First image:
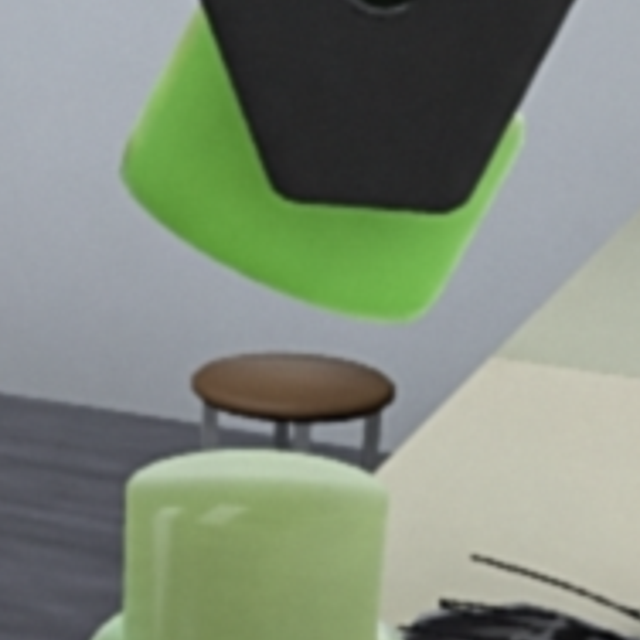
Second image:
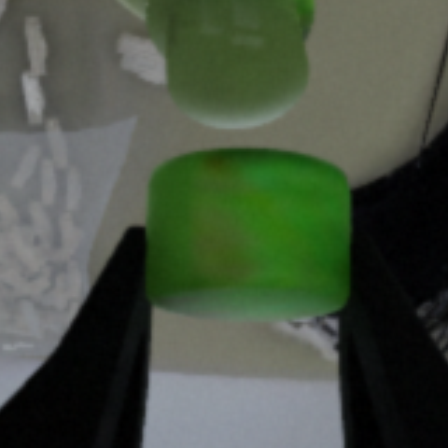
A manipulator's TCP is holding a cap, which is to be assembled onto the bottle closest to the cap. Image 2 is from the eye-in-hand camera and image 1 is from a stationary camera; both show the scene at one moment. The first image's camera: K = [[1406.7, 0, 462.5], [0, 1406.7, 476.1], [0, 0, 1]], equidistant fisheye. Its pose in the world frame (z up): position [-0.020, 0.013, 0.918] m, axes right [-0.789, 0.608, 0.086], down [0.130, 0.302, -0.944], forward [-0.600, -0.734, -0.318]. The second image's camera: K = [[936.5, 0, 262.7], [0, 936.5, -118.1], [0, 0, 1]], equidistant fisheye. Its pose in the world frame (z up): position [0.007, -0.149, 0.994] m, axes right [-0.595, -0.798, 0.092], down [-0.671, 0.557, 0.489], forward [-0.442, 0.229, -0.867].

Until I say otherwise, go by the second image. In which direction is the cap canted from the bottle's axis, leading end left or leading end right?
right

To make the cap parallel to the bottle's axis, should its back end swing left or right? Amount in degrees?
7 deg right

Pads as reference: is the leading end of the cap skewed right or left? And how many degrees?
0 deg

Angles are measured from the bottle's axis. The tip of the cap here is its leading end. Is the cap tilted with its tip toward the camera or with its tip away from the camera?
It's tilted 23° with its tip toward the camera.

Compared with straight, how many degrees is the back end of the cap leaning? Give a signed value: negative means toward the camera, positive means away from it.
+23°
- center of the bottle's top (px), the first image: [258, 488]
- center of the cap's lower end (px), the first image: [275, 232]
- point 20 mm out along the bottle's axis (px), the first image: [268, 273]
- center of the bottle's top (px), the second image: [238, 78]
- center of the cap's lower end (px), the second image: [248, 183]
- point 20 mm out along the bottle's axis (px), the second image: [247, 163]
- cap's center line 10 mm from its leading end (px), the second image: [247, 246]
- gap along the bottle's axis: 23.7 mm
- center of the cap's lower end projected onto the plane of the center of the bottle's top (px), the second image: [237, 80]
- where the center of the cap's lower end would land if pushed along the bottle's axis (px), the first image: [263, 489]
